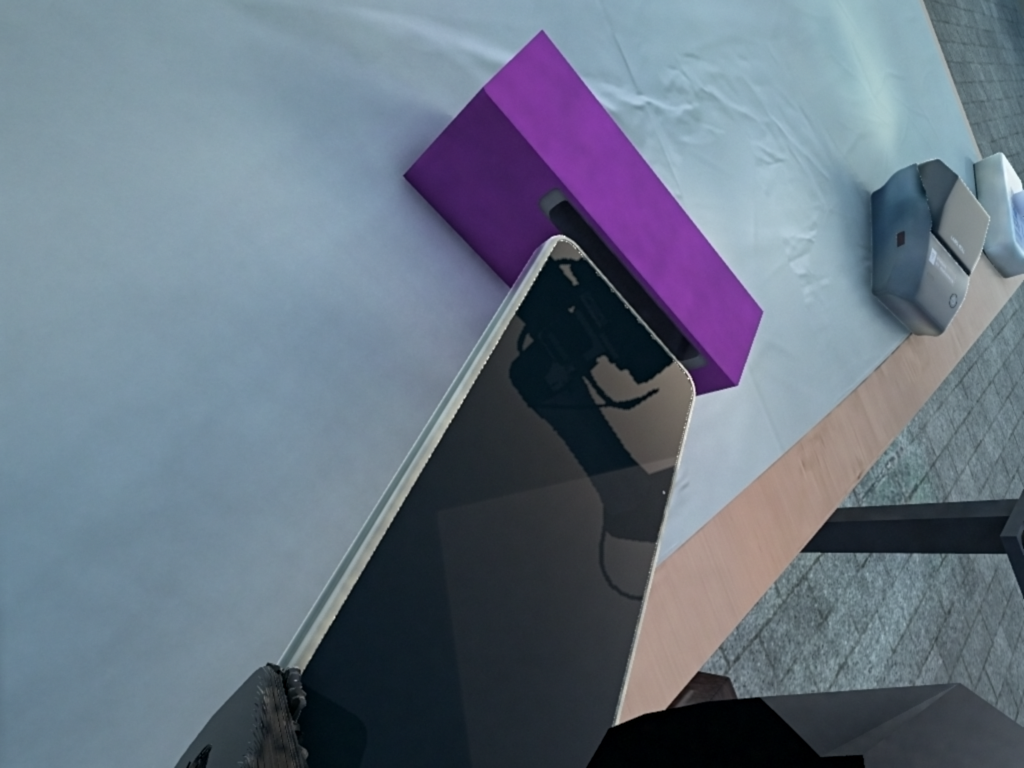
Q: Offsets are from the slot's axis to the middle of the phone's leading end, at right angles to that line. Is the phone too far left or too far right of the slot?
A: right

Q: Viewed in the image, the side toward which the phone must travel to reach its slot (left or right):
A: Left

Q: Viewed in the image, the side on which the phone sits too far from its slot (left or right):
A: Right

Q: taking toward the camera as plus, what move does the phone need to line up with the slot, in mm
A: -3.0 mm

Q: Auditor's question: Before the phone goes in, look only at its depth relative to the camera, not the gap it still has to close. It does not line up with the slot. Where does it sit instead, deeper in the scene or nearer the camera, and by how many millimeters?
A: Nearer the camera, 3.0 mm

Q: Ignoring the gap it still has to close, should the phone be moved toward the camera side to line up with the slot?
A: No

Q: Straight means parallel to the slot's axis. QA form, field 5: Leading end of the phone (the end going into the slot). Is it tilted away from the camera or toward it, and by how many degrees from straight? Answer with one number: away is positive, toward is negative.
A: 8°

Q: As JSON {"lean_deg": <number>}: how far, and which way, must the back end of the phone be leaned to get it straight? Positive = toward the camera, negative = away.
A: {"lean_deg": -8}

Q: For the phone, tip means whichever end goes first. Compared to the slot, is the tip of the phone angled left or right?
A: Left.

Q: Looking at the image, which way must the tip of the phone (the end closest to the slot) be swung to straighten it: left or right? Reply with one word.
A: right

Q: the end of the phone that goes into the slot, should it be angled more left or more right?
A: right
